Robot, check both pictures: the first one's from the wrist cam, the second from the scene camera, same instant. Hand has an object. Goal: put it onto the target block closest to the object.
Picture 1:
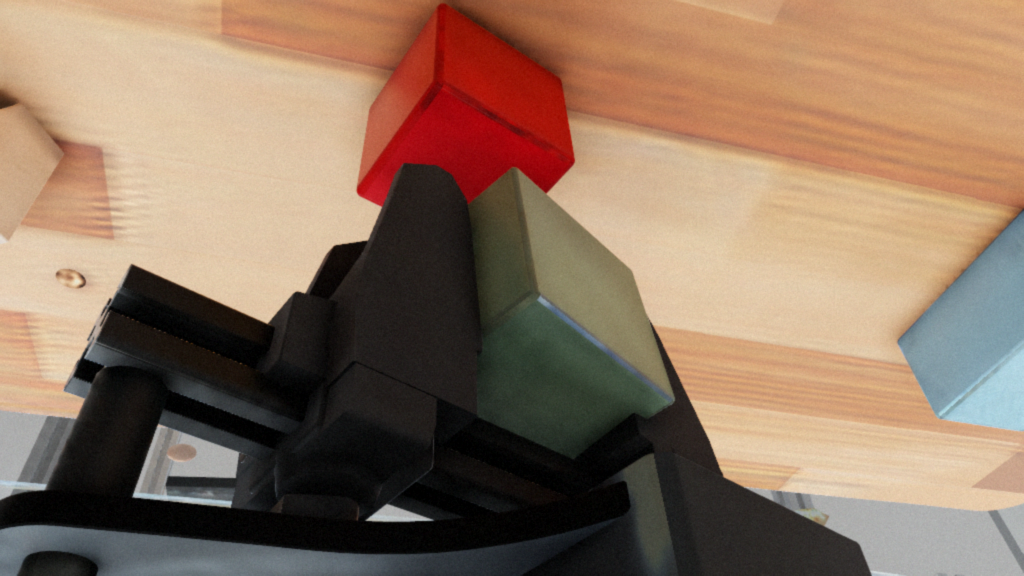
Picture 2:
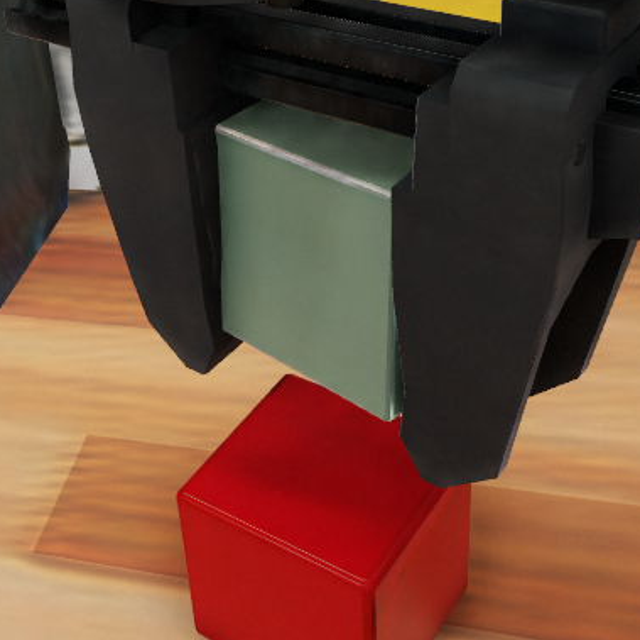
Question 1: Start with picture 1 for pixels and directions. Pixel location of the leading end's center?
(508,273)

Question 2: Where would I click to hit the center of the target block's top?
(464,180)

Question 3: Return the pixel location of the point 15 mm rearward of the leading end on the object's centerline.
(516,338)

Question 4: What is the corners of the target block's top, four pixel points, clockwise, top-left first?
(436,78), (579,163), (486,261), (352,196)

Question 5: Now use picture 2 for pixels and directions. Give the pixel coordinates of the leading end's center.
(372,321)

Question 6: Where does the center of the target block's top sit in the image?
(323,466)

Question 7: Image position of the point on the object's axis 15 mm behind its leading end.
(374,215)

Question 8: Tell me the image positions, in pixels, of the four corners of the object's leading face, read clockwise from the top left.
(206,323), (359,239), (545,320), (389,426)

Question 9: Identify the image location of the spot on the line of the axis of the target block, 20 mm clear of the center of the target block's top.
(316,352)

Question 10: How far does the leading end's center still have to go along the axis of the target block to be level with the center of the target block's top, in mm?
24.4 mm

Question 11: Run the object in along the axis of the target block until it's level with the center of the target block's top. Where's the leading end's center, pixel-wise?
(376,464)

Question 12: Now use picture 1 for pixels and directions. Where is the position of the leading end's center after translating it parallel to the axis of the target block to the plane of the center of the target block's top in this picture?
(503,180)

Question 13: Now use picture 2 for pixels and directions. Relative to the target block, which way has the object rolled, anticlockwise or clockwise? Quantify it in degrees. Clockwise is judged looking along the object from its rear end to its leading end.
12 degrees clockwise

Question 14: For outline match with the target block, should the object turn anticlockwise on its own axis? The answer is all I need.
yes

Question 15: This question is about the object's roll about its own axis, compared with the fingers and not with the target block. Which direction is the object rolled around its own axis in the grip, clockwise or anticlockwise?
clockwise

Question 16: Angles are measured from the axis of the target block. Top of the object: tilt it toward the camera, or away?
Toward

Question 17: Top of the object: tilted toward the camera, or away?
Away

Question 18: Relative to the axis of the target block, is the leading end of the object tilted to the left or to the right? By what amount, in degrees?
2 degrees left

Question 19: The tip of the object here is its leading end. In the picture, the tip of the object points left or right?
left
